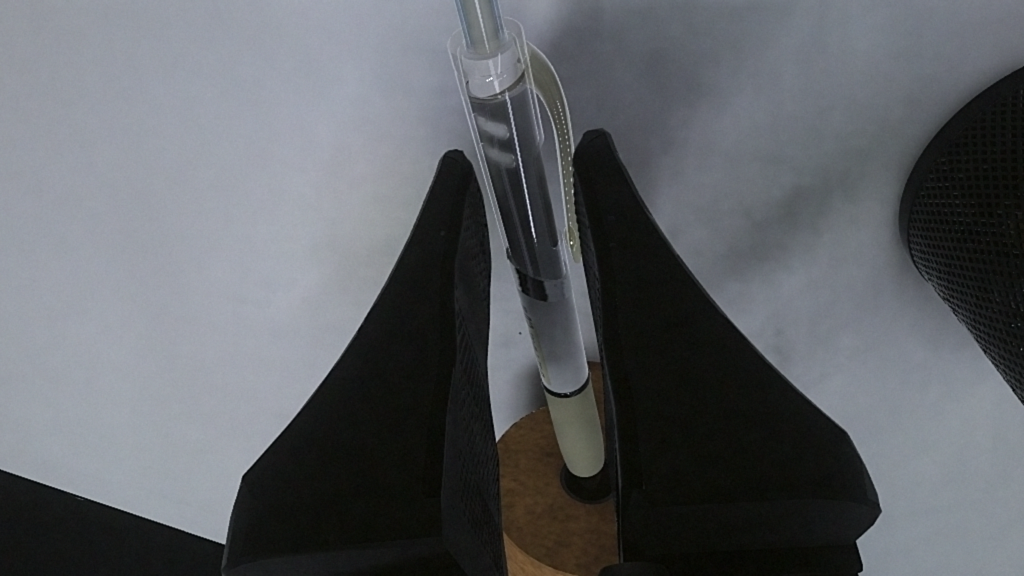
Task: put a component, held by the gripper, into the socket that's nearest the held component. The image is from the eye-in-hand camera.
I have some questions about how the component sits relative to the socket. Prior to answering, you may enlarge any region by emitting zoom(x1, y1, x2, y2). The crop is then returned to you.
zoom(500, 370, 680, 550)
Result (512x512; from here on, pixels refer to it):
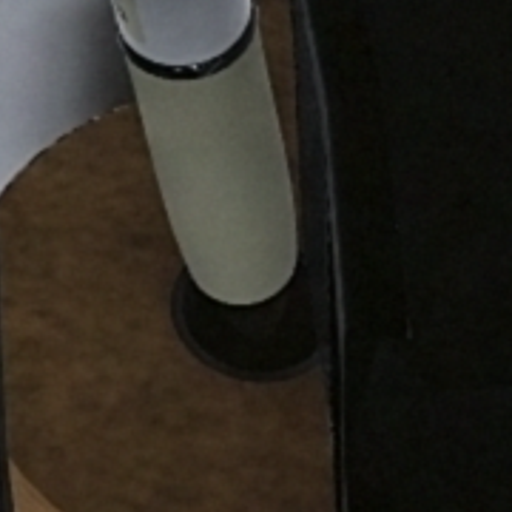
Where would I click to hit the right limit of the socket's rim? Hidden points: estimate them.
x=331, y=317
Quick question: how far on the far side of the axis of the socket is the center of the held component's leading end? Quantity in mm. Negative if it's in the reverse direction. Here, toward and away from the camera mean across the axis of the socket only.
-3
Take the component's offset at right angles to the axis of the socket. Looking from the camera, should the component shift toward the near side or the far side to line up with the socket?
Far side
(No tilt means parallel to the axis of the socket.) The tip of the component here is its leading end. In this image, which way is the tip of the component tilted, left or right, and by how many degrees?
Right, 8.6 degrees
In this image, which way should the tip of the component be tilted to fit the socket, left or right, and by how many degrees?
Left, 8.6 degrees
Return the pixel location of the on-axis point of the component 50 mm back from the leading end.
x=193, y=47
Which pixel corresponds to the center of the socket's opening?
x=256, y=308
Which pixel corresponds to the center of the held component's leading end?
x=258, y=324
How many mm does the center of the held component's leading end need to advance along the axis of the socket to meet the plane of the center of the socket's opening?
1 mm
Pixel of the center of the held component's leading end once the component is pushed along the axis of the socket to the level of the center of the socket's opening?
x=258, y=330
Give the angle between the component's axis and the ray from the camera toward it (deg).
26.9 degrees
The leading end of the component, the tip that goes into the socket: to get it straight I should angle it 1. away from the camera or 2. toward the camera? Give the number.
2
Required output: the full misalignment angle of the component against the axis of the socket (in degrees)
13.7 degrees
